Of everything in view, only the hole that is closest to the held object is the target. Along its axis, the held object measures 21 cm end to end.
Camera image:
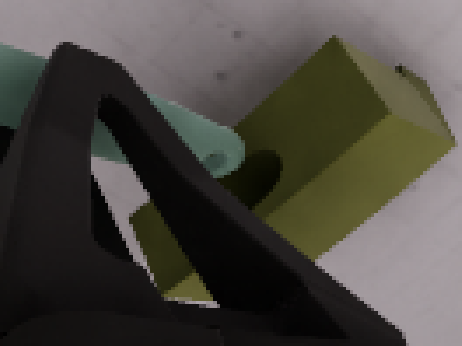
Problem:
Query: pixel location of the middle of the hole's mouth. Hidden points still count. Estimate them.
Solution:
[244, 186]
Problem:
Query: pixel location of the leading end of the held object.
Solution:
[238, 161]
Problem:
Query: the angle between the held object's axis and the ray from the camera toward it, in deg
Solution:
49
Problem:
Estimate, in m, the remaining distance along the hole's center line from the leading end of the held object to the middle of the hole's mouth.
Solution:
0.0098 m
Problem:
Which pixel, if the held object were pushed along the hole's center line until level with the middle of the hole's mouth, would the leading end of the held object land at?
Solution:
[262, 168]
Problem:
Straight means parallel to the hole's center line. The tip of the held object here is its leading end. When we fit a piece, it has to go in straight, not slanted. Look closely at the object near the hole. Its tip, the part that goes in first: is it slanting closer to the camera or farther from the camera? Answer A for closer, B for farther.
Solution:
A
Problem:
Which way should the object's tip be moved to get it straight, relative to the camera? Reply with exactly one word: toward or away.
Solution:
away
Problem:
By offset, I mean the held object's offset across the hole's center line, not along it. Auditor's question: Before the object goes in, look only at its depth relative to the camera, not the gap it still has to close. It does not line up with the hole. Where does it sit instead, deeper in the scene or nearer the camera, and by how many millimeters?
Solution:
Nearer the camera, 3.7 mm
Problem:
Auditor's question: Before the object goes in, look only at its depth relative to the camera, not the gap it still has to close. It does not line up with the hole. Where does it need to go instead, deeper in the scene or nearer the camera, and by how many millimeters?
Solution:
Deeper in the scene, 3.7 mm
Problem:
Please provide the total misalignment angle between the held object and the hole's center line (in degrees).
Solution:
12
